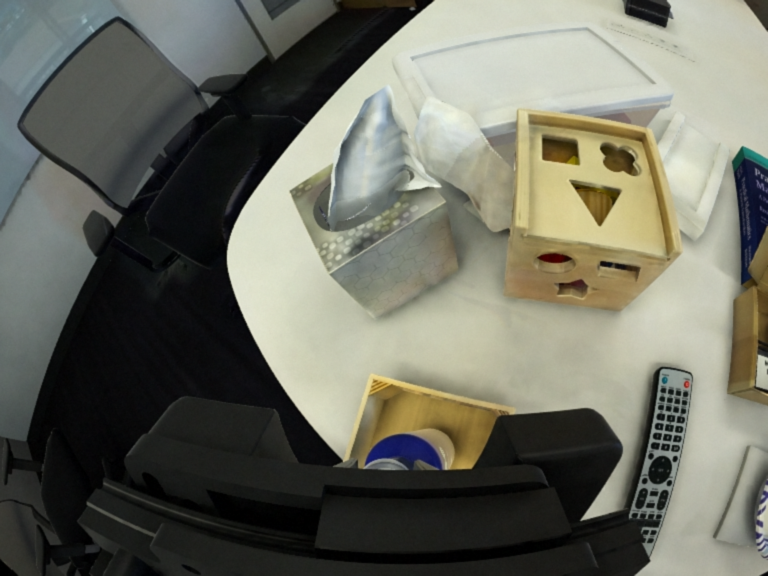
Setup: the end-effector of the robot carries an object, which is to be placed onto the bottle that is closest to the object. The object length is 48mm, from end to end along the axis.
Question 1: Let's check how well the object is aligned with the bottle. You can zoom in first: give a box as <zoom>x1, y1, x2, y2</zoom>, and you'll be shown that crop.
<zoom>340, 400, 450, 510</zoom>
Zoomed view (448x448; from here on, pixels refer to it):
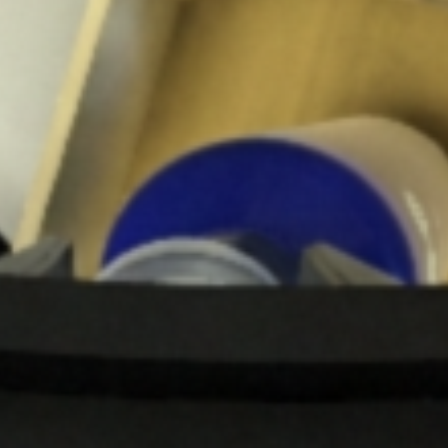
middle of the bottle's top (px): x=216, y=320
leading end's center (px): x=185, y=347
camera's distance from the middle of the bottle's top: 19.8 cm
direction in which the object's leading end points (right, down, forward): [0.00, 0.40, 0.92]
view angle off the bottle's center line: 16°
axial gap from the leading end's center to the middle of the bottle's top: 18 mm
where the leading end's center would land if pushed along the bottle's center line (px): x=217, y=325
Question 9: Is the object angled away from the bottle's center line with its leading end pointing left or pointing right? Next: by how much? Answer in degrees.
left, 15°
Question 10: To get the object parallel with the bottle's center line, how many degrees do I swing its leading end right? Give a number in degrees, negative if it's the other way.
15
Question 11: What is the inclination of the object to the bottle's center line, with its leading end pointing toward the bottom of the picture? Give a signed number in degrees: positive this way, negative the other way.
1
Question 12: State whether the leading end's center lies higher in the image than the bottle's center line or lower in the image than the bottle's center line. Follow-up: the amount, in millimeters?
lower, 1 mm
